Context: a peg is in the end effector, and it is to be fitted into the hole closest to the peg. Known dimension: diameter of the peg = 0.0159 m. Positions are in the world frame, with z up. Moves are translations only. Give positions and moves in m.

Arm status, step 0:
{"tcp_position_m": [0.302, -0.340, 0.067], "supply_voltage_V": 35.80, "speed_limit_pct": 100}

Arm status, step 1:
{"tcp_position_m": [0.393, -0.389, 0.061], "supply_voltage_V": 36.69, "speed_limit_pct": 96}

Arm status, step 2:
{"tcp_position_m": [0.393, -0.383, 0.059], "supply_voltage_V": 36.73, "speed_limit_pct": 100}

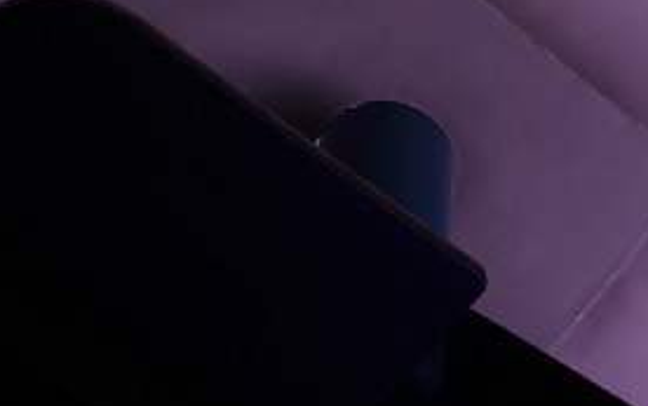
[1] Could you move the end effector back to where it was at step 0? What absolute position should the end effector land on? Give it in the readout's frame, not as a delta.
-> [0.302, -0.340, 0.067]
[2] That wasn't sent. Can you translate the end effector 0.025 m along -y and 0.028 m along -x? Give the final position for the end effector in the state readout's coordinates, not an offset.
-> [0.365, -0.408, 0.059]
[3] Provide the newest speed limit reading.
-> 100%
